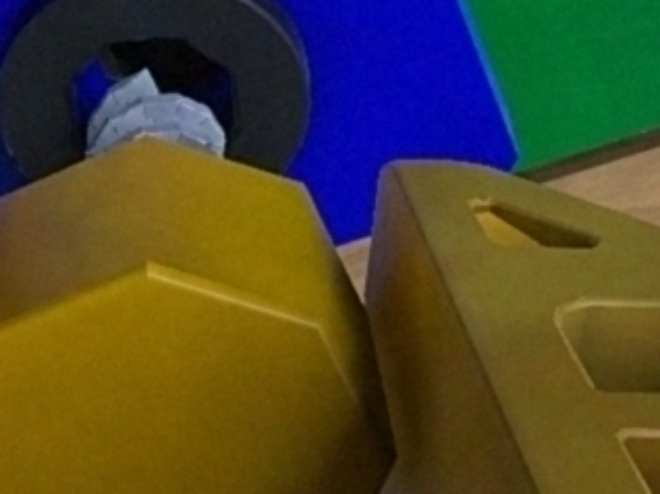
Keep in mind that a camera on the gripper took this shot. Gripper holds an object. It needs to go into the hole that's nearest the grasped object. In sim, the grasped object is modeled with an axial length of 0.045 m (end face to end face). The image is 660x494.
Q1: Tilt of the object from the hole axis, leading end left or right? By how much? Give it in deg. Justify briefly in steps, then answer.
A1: Leading end at (154, 128)
30 mm back along its center line: (157, 334)
If it were straight, that would be at (150, 409)
The difference has a component of 6.1 px right
At about 16.1 px/mm, that's 6.1 / 16.1 = 0.4 mm
Its rear end leans asin(0.4 / 30) = 1° that way, so its leading end points left
Answer: left, 1°

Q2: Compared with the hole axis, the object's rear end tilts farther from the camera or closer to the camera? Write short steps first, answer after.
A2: If it were straight, the object would be seen about 36° from end-on
It's seen about 25° from end-on
Its rear end leans 36 - 25 = 11° closer to the camera, so its leading end points farther from the camera
Answer: closer

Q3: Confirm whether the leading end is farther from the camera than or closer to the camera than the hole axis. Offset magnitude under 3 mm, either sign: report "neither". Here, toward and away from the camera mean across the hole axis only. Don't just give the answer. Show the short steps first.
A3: Leading end at (154, 128), hole at (153, 110)
Gap along the axis ≈ 2.0 mm
Pushed straight in, it lands at (154, 113)
Its miss has a component of 3.0 px farther from the camera
Scale that way ≈ 10.7 px/mm
Offset = 3.0 / 10.7 = 0.3 mm
Answer: neither

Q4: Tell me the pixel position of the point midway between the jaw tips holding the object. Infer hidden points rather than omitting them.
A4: (151, 218)

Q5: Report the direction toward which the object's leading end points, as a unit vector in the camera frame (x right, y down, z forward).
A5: [0.00, -0.46, 0.89]

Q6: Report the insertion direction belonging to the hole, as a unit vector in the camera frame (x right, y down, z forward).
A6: [0.01, -0.63, 0.78]
